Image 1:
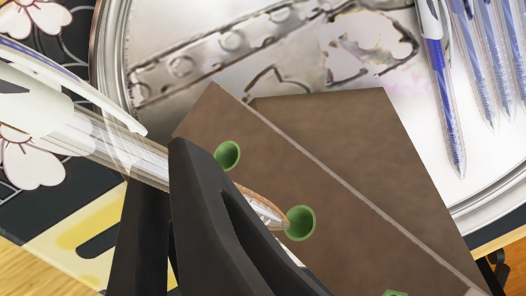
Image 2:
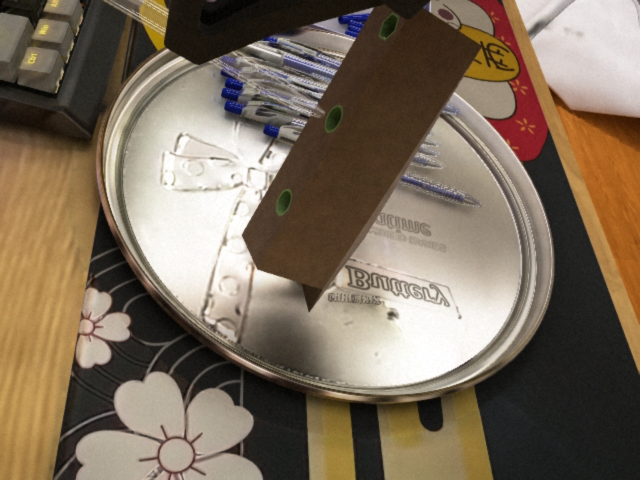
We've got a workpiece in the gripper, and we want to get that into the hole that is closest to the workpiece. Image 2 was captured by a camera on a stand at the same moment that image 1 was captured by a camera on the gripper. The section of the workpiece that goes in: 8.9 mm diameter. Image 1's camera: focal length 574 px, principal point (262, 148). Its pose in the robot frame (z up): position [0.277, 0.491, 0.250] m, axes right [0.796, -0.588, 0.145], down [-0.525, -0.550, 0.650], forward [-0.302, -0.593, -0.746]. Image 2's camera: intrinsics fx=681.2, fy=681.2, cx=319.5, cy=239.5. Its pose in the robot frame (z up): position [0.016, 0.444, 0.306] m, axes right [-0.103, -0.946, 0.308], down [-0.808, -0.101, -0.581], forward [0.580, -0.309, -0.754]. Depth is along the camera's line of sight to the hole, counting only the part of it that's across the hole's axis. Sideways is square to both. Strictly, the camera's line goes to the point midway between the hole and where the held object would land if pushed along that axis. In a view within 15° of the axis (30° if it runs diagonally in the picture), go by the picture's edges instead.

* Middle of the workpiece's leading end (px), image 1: (285, 224)
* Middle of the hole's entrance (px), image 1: (299, 222)
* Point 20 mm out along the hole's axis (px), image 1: (268, 208)
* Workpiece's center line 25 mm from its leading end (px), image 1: (248, 207)
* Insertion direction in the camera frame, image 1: [0.51, 0.31, 0.80]
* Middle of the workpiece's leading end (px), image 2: (322, 114)
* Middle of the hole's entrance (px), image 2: (333, 118)
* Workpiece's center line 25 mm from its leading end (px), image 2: (271, 84)
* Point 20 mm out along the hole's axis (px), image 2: (293, 99)
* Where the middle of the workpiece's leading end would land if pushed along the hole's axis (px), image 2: (335, 121)
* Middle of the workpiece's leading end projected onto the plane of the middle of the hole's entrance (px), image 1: (295, 228)
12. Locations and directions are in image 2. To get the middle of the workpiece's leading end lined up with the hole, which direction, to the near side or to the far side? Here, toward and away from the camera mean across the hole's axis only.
Far side
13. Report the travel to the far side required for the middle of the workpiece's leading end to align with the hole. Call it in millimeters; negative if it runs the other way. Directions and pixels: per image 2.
2.4
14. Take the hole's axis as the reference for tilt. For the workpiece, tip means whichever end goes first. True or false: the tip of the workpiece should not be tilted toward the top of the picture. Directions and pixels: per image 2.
False
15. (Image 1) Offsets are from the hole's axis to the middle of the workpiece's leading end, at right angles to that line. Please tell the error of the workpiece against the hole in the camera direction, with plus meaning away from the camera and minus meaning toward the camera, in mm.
+0.6 mm
